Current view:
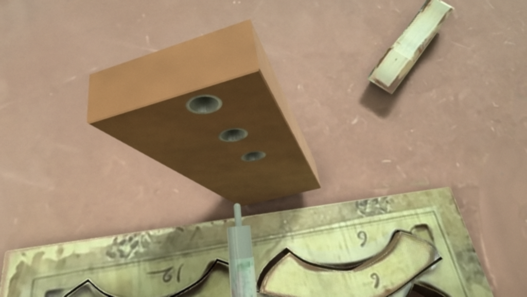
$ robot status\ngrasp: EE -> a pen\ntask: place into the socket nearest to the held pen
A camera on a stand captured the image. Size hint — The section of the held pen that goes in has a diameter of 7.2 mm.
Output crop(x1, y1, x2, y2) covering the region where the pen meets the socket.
crop(110, 77, 330, 297)
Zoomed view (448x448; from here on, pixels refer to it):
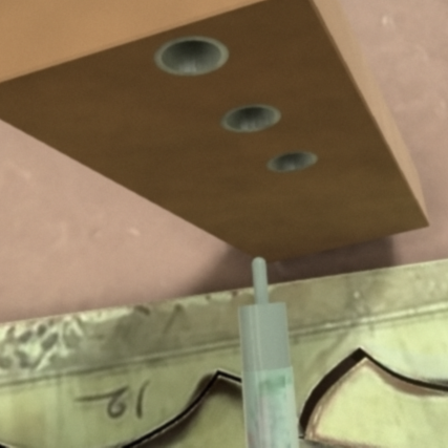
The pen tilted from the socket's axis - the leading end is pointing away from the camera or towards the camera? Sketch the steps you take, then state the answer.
If it were straight, the pen would be seen about 75° from end-on
It's seen about 84° from end-on
Its back end leans 84 - 75 = 9° away from the camera, so its leading end points towards the camera
Answer: towards
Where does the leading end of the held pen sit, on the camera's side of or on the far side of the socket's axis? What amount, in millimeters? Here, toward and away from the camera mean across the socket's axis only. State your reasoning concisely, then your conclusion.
Leading end at (258, 257), socket at (250, 118)
Gap along the axis ≈ 22.7 mm
Pushed straight in, it lands at (241, 125)
Its miss has a component of 5.7 px away from the camera
Scale that way ≈ 2.63 px/mm
Offset = 5.7 / 2.63 = 2.2 mm
Answer: 2.2 mm to the far side
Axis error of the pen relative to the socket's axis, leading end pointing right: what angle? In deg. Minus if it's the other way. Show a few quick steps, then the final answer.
Leading end at (258, 257)
20 mm back along its center line: (268, 393)
If it were straight, that would be at (275, 393)
The difference has a component of 7.7 px left
At about 6.93 px/mm, that's 7.7 / 6.93 = 1.1 mm
Its back end leans asin(1.1 / 20) = 3° that way, so its leading end points right
Answer: 3
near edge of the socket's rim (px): (249, 107)
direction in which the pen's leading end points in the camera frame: [-0.09, -0.96, 0.25]
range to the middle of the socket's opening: 11.3 cm
